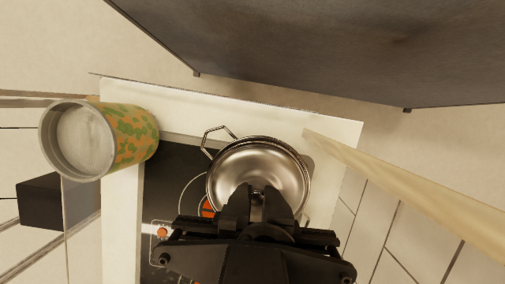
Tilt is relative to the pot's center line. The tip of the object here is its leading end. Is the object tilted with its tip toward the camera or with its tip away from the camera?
It's tilted 3° with its tip toward the camera.
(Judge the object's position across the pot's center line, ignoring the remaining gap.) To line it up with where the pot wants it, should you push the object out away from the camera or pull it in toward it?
Push out
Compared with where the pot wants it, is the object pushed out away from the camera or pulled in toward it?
Pulled in
